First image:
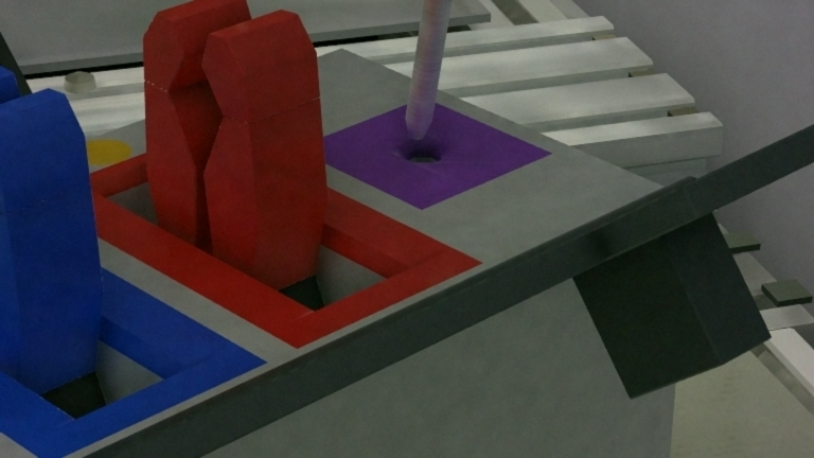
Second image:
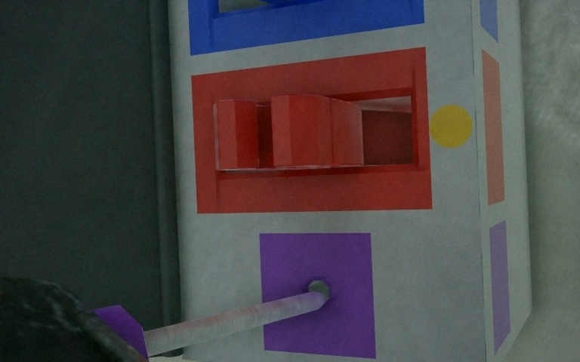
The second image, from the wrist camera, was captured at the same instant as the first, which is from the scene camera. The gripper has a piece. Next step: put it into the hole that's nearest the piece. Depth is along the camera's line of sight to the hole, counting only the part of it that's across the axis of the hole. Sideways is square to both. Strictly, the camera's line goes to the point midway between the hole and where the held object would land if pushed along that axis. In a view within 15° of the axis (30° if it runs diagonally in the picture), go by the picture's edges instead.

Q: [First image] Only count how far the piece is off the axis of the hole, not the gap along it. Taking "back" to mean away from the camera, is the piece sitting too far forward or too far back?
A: too far back
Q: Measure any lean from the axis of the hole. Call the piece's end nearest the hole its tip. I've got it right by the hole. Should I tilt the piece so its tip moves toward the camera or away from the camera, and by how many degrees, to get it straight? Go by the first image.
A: Tip toward the camera, 9°
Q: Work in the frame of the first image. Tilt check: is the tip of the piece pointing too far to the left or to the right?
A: left
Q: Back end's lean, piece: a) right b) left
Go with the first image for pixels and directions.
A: a
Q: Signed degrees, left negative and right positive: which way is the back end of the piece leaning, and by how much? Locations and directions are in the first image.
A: +7°
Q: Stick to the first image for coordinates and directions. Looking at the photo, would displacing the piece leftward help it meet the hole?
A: No
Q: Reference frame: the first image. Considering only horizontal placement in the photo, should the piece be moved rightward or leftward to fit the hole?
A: It should be moved rightward.
